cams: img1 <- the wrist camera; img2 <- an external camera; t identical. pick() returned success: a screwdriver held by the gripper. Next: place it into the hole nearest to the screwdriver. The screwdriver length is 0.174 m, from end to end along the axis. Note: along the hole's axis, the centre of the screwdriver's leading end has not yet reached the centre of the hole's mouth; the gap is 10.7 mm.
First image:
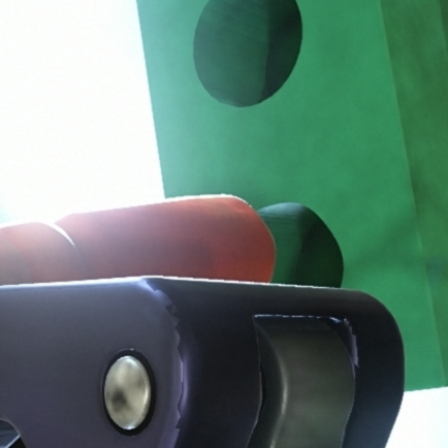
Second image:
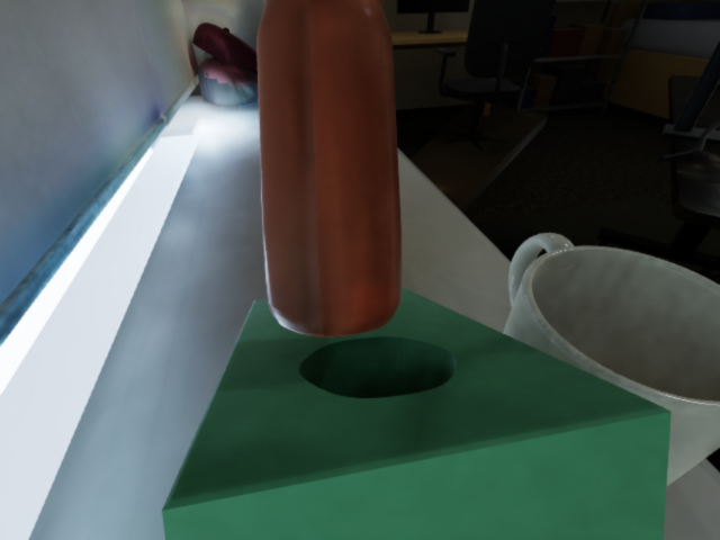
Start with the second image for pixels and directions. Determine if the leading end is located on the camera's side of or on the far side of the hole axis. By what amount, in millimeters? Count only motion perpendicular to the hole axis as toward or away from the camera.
Far side, 4.4 mm
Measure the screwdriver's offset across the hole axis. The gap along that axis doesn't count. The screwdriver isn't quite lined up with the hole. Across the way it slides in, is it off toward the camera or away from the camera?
away
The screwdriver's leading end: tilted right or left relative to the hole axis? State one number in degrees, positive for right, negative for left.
-1.0
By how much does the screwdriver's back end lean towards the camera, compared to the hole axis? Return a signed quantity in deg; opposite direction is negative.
5.6
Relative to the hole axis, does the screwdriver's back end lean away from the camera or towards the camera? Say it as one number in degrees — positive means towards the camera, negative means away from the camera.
5.6
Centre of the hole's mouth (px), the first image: (281, 271)
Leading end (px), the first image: (230, 255)
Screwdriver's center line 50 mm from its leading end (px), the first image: (106, 273)
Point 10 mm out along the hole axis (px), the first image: (261, 271)
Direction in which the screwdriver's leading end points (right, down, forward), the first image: [0.55, -0.11, 0.82]
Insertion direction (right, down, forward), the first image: [0.57, -0.01, 0.82]
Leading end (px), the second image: (336, 315)
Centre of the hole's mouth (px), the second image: (377, 360)
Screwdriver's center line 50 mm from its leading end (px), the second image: (328, 104)
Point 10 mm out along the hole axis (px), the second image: (375, 321)
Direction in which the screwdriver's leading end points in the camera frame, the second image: [0.03, 0.98, 0.21]
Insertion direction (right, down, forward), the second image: [0.05, 0.99, 0.12]
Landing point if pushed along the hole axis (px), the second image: (339, 356)
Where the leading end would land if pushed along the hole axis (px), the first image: (252, 255)
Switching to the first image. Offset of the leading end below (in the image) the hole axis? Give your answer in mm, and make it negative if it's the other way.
-4.3
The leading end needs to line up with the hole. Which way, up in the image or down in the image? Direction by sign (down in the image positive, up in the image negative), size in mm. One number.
4.3
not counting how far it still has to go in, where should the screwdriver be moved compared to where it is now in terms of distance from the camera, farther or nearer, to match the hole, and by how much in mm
nearer, 9.7 mm
